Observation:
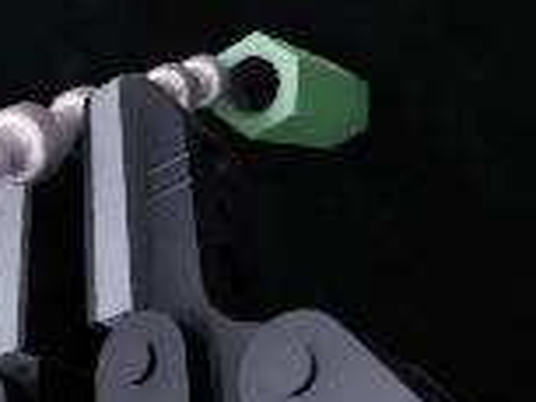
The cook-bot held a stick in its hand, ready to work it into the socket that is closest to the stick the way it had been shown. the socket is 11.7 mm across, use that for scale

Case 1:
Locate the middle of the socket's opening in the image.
[253, 84]

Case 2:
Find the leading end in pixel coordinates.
[206, 80]

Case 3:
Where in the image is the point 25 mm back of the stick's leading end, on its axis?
[154, 98]

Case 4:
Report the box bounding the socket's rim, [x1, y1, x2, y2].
[227, 56, 279, 113]

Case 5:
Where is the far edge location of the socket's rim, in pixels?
[228, 78]

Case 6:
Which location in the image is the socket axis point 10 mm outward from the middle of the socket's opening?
[231, 78]

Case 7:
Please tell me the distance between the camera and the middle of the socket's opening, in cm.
16.1 cm

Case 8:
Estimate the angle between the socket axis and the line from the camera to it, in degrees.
25

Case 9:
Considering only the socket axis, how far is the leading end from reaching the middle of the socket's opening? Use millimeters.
3.5 mm

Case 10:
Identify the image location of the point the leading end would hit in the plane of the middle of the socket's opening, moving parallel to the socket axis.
[213, 82]

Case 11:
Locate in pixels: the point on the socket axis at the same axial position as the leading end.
[246, 82]

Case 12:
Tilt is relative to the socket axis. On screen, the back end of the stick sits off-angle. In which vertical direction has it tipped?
Down

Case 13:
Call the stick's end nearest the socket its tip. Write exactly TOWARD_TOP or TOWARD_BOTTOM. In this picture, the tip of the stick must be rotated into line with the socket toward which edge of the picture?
TOWARD_BOTTOM

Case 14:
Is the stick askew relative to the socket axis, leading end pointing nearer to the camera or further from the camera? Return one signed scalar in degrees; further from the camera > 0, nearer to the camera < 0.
+9

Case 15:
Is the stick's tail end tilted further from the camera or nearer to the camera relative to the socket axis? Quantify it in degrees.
9° nearer

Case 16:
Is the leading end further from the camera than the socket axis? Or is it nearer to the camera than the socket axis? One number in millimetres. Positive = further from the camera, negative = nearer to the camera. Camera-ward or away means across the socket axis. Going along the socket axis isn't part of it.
+8.9
